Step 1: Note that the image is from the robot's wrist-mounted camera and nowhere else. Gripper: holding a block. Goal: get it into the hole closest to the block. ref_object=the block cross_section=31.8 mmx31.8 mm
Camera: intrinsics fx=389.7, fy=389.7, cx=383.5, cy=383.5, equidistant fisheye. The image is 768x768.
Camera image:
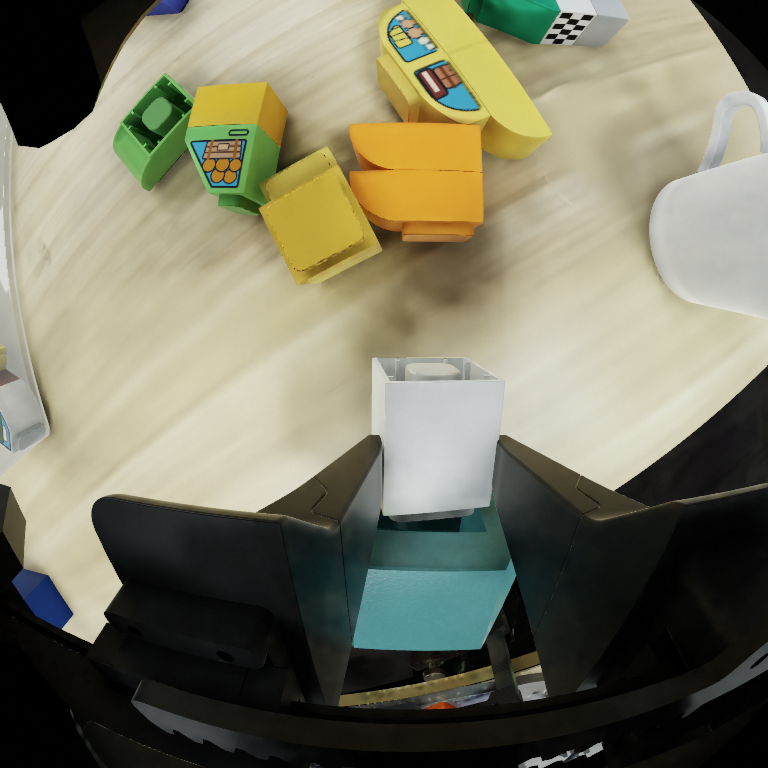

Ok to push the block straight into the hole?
Not yet. Turn the block 9° clockwise, as seen from its rear end. Then push it straight in.

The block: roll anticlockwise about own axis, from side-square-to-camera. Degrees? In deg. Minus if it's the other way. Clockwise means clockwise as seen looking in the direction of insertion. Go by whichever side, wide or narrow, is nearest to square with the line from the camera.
15

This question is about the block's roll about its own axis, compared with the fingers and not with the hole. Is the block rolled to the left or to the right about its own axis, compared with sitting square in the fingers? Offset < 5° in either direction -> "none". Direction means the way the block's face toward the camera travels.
Right

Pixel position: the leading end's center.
(425, 497)

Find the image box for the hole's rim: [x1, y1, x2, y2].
[366, 472, 486, 532]

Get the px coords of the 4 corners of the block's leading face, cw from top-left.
(379, 480), (452, 475), (476, 515), (390, 523)

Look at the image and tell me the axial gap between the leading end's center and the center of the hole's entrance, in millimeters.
1.0 mm

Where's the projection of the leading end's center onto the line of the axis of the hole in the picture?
(424, 497)

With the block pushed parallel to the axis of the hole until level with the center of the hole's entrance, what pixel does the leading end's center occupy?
(424, 500)
